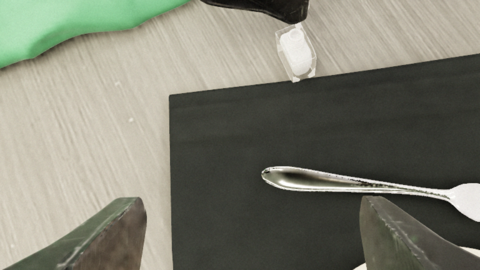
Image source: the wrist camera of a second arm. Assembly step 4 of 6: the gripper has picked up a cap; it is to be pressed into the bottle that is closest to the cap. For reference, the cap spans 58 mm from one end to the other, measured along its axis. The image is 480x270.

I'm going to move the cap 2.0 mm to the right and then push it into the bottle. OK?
Not yet. That move goes the wrong way. Move the cap 2.0 mm to the left. Then slide it straight in.
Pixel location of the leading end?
(298, 28)
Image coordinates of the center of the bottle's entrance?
(295, 34)
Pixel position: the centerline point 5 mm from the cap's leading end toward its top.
(298, 24)
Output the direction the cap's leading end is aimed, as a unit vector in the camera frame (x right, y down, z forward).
[0.13, 0.35, 0.93]
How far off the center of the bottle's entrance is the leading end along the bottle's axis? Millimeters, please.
7.2 mm
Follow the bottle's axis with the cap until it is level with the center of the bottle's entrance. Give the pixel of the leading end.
(298, 34)
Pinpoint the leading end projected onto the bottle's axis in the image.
(295, 29)
